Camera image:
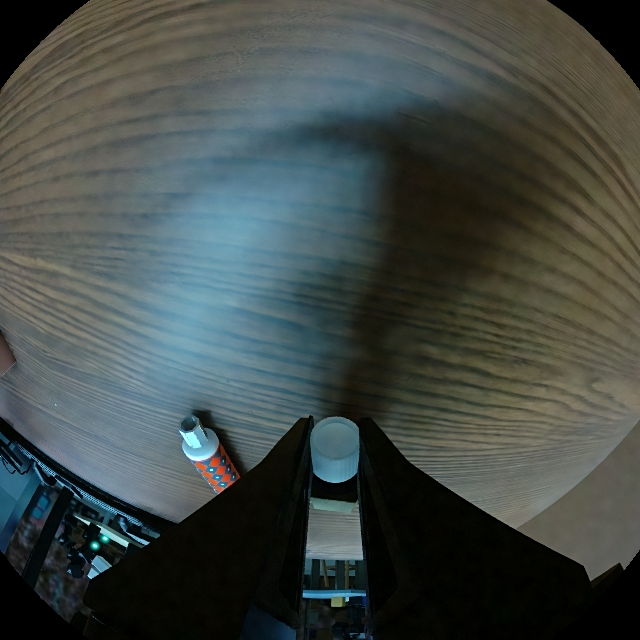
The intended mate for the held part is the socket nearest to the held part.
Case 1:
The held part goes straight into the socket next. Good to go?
Not yet. Swing the held part's rear end 5 degrees nearer to the camera, pivoting on its leading end. Move the held part 1.0 mm to the right. Then slide it straight in.

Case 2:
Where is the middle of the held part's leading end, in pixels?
[335, 460]

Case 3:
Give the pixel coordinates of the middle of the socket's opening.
[337, 465]

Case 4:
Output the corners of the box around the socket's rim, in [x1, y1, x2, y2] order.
[312, 443, 362, 488]

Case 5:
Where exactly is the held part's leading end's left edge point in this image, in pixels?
[309, 458]

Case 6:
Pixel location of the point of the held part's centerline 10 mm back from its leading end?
[335, 447]

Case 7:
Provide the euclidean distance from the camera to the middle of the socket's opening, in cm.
10.5 cm

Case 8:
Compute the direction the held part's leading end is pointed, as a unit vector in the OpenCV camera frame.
[0.03, 0.80, 0.60]

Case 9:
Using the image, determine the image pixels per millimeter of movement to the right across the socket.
2.7

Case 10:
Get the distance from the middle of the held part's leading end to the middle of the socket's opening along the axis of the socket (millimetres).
6.0

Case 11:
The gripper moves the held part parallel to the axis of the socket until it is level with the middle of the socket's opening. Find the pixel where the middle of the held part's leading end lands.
[335, 465]

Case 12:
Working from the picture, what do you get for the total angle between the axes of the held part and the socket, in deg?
5
